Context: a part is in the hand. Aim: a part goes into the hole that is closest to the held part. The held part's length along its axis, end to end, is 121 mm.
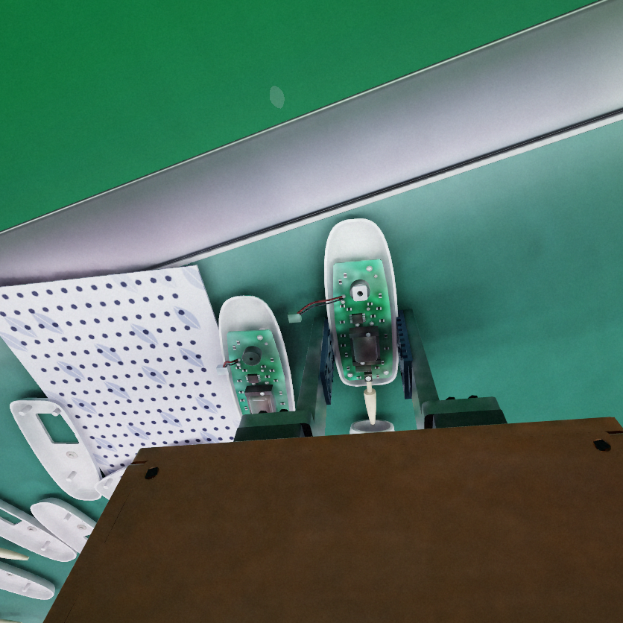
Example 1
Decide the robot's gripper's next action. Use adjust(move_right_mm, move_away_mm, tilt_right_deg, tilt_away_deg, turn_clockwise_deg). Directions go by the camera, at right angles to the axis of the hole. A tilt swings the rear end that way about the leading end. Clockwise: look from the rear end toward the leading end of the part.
adjust(-0.3, -1.7, 5, 1, 0)
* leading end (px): (372, 422)
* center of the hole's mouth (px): (372, 425)
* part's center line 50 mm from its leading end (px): (366, 354)
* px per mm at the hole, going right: 1.7
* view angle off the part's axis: 46°

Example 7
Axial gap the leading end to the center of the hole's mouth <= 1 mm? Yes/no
yes
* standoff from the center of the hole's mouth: 1 mm
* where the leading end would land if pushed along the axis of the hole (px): (372, 423)
